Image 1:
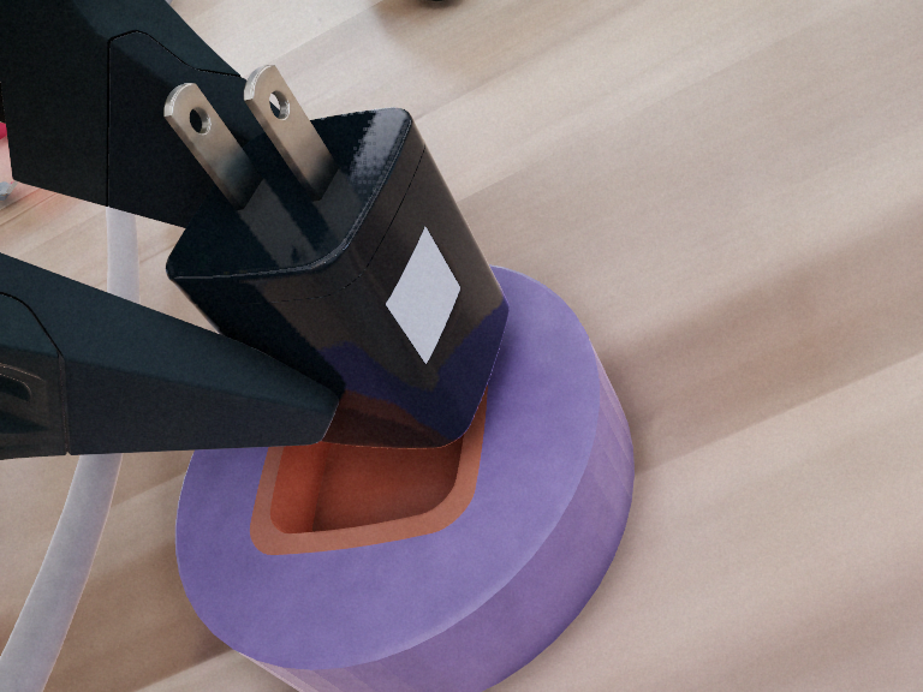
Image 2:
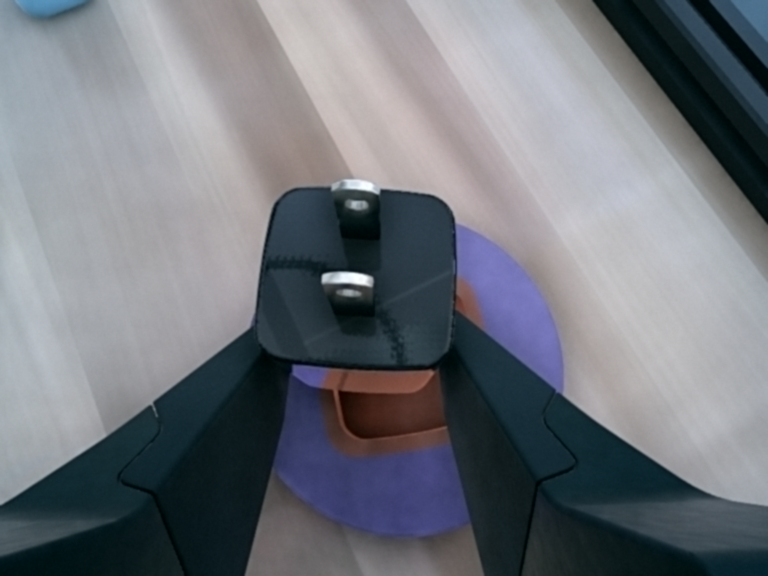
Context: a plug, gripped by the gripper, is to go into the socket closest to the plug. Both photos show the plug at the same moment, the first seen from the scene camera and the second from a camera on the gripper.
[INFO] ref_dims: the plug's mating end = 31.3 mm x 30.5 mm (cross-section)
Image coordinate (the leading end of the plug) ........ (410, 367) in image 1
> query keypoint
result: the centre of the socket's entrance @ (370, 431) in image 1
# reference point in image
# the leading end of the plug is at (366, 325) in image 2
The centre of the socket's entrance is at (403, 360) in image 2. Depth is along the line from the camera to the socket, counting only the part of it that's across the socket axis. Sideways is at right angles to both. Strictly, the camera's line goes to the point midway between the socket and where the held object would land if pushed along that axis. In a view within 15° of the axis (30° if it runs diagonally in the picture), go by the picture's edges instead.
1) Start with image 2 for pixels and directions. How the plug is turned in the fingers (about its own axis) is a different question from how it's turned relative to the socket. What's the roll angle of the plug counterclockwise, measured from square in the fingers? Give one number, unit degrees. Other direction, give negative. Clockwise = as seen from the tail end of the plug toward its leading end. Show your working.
Across its leading end, its midline runs from (299, 321) to (433, 330)
Square in the fingers, that would run from (299, 327) to (433, 323)
So it's rolled about 6° clockwise
Answer: -6

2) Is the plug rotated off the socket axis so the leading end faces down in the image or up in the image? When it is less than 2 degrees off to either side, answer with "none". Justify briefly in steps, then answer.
Leading end at (366, 325)
50 mm back along its center line: (353, 243)
If it were straight, that would be at (354, 251)
The difference has a component of 8.3 px up in the image
At about 7.04 px/mm, that's 8.3 / 7.04 = 1.2 mm
Its tail end leans asin(1.2 / 50) = 1° that way, so its leading end points down in the image
Answer: none

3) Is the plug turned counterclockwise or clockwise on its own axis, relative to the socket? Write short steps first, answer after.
Across its leading end, its midline runs from (299, 321) to (433, 330)
Matched to the socket, that would run from (299, 336) to (432, 315)
So it's rolled about 13° clockwise
Answer: clockwise

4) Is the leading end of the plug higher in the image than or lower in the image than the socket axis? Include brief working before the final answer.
Leading end at (366, 325), socket at (403, 360)
Gap along the axis ≈ 4.9 mm
Pushed straight in, it lands at (367, 329)
Its miss has a component of 30.8 px up in the image
Scale that way ≈ 4.15 px/mm
Offset = 30.8 / 4.15 = 7.4 mm
Answer: higher

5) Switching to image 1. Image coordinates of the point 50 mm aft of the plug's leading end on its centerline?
(234, 114)

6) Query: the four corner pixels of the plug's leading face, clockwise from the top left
(368, 298), (522, 291), (465, 455), (297, 444)

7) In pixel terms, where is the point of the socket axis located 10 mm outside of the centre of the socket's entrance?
(340, 395)

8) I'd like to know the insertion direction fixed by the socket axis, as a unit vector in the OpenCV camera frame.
[0.40, 0.62, 0.67]

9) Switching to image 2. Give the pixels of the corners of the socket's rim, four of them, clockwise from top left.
(321, 303), (460, 281), (490, 421), (340, 447)

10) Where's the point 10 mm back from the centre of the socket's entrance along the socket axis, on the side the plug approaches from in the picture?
(405, 354)

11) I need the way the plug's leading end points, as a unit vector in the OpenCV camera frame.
[0.00, 0.29, 0.96]

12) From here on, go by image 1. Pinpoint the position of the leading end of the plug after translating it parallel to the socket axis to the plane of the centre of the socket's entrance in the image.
(424, 385)
